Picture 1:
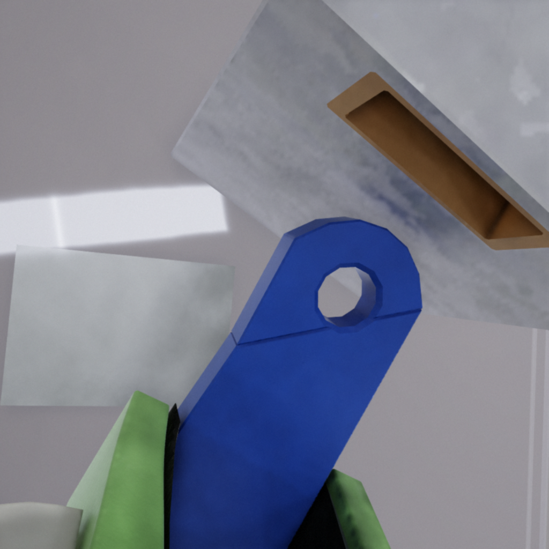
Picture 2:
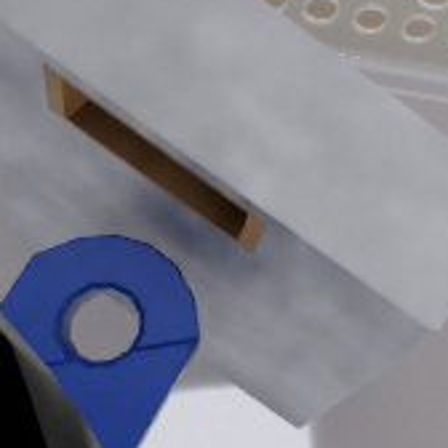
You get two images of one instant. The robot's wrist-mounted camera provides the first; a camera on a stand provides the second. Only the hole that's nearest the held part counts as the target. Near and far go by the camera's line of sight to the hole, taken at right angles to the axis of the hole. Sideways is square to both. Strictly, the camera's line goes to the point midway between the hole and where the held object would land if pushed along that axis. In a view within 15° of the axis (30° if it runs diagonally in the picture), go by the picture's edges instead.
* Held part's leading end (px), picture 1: (379, 227)
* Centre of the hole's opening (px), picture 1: (442, 174)
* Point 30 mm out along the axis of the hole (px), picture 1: (317, 383)
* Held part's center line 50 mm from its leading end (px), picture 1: (219, 493)
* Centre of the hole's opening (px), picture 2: (153, 163)
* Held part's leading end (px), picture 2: (155, 250)
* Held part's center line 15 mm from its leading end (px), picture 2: (90, 346)
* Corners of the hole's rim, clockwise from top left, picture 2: (61, 78), (248, 213), (237, 241), (64, 117)
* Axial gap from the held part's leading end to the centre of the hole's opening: 3.4 mm
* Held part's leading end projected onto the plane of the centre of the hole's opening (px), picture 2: (171, 232)
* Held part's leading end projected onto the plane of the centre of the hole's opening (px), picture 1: (390, 210)
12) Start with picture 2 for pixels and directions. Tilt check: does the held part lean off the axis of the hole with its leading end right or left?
Left
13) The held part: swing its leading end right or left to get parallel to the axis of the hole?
Right
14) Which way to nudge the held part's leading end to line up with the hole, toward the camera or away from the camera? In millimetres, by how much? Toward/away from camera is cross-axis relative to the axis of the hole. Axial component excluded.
Toward, 16.5 mm
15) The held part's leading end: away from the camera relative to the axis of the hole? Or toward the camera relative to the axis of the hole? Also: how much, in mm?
Away, 16.5 mm
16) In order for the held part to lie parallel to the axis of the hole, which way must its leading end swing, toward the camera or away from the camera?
Away
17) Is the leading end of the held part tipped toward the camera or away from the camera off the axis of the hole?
Toward
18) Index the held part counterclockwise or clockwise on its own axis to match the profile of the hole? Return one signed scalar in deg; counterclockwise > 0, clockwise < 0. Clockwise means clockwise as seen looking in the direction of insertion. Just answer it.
-1
